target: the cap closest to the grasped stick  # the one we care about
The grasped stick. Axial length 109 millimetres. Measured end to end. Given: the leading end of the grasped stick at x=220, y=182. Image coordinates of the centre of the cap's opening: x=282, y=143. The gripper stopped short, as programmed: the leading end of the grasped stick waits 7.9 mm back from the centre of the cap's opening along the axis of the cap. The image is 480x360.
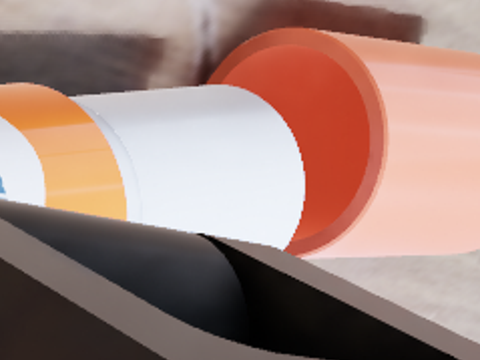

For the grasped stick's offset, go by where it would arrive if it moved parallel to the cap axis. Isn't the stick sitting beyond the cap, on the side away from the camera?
Yes

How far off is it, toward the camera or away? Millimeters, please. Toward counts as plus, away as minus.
-2.1 mm

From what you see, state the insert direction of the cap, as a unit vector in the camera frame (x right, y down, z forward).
[0.75, -0.02, 0.66]

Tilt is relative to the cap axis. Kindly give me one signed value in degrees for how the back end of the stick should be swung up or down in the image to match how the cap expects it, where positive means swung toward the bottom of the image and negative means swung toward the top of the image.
-6°

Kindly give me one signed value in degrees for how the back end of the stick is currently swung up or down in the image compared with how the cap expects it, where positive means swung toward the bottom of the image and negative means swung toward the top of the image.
+6°

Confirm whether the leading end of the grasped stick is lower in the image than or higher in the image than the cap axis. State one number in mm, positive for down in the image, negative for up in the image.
4.4

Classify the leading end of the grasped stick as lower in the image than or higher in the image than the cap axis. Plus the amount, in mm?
lower, 4.4 mm

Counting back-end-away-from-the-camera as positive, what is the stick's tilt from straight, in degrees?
-2 degrees

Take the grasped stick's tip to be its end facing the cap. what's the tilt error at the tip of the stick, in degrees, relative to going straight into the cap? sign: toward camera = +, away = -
-2°

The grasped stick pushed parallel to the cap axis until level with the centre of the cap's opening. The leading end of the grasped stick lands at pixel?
x=263, y=183
